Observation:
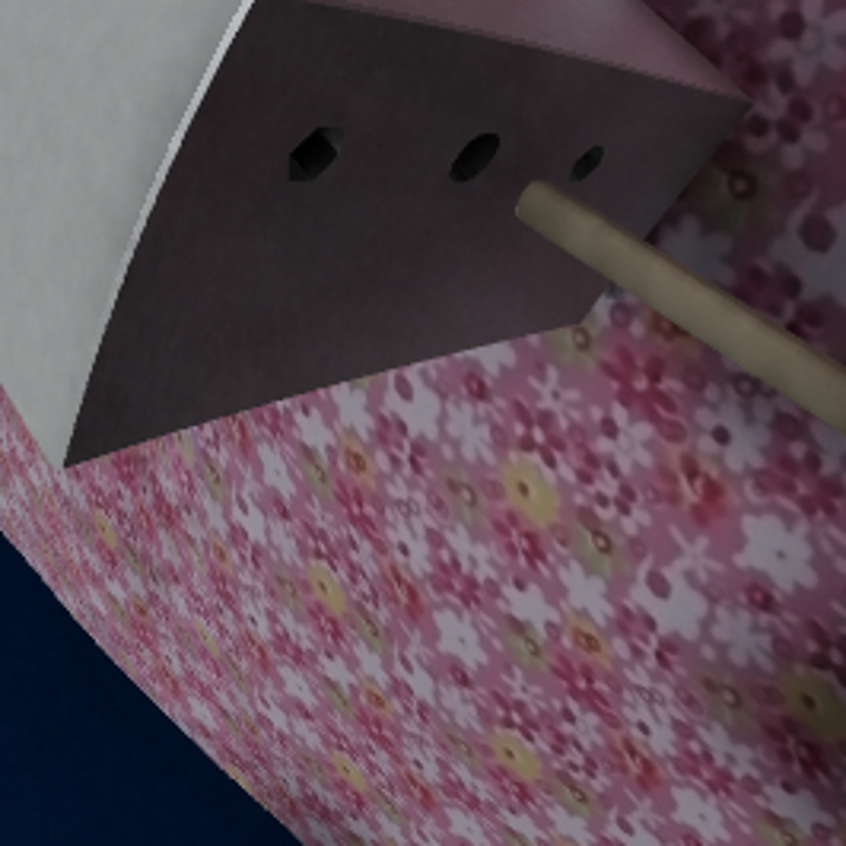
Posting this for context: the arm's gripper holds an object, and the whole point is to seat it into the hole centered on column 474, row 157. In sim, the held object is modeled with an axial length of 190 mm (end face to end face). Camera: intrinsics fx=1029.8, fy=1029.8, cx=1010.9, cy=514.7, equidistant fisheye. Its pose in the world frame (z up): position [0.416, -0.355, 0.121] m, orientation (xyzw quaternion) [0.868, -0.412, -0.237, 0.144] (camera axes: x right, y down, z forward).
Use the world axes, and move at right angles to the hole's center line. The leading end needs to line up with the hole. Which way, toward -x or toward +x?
+x
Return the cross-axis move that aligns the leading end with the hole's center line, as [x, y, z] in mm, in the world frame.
[3.7, -0.4, 6.5]
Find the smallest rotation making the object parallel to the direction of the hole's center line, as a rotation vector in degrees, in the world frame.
[-8, 1, -8]
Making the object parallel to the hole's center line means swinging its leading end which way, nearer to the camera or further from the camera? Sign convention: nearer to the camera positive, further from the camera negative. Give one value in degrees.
-1
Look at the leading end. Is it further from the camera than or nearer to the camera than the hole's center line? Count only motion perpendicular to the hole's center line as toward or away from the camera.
further
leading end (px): (528, 196)
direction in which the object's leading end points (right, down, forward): [-0.83, -0.54, -0.16]
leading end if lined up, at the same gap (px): (496, 180)
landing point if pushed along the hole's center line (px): (508, 175)
